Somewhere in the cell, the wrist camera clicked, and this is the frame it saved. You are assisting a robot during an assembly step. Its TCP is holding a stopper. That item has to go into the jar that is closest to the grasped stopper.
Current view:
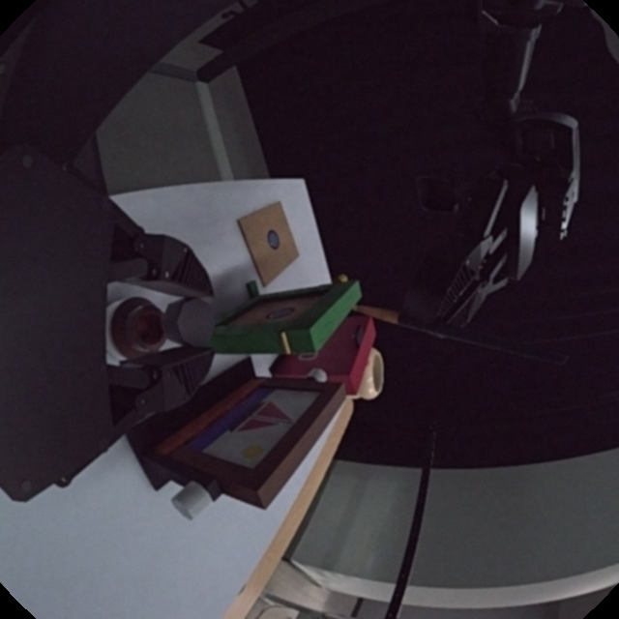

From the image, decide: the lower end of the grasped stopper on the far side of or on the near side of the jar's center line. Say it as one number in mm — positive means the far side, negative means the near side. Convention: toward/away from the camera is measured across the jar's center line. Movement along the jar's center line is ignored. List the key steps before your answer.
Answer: Leading end at (172,322), jar at (151,327)
Gap along the axis ≈ 22.5 mm
Pushed straight in, it lands at (156,323)
Its miss has a component of 5.5 px to the far side
Scale that way ≈ 1.09 px/mm
Offset = 5.5 / 1.09 = 5.0 mm
Answer: 5.0
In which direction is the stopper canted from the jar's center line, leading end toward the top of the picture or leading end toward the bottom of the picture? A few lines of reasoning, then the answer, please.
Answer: Leading end at (172,322)
20 mm back along its center line: (189,322)
If it were straight, that would be at (189,320)
The difference has a component of 2.1 px toward the bottom of the picture
At about 1.54 px/mm, that's 2.1 / 1.54 = 1.4 mm
Its back end leans asin(1.4 / 20) = 4° that way, so its leading end points toward the top of the picture
Answer: Up
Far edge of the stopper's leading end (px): (183,320)
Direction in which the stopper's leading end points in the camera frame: [-0.88, 0.03, 0.47]
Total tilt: 4°
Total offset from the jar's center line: 5.7 mm
